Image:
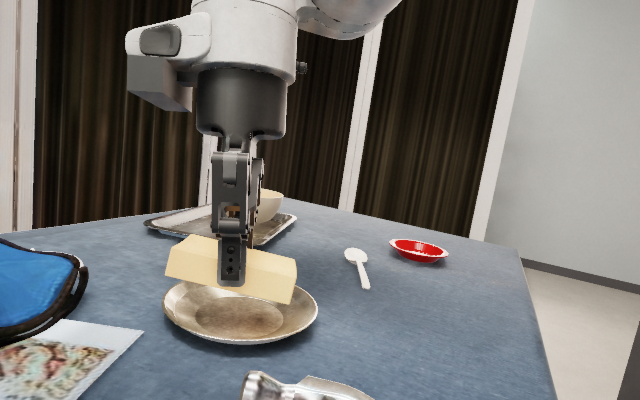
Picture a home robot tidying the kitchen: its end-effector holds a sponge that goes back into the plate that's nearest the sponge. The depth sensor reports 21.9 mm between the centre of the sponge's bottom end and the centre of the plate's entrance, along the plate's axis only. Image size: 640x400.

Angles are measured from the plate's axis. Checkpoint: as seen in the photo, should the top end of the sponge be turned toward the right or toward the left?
left
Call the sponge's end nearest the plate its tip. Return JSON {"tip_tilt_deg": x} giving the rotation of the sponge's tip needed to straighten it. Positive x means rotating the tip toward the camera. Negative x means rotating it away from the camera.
{"tip_tilt_deg": -5}
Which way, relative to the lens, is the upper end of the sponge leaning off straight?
Away from the lens
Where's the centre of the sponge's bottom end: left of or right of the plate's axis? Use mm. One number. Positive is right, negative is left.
-10.4
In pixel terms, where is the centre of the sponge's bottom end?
(233, 279)
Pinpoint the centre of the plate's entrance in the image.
(243, 300)
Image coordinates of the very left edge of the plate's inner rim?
(166, 295)
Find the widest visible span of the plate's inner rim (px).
149 px
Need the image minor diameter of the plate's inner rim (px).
65 px
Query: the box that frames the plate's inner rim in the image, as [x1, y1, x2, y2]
[165, 273, 313, 338]
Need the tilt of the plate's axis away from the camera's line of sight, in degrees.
65°
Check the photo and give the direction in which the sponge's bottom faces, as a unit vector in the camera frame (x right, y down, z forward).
[-0.26, 0.96, 0.04]
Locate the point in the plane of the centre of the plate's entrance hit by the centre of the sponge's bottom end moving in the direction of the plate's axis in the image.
(231, 302)
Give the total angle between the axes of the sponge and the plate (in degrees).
10°
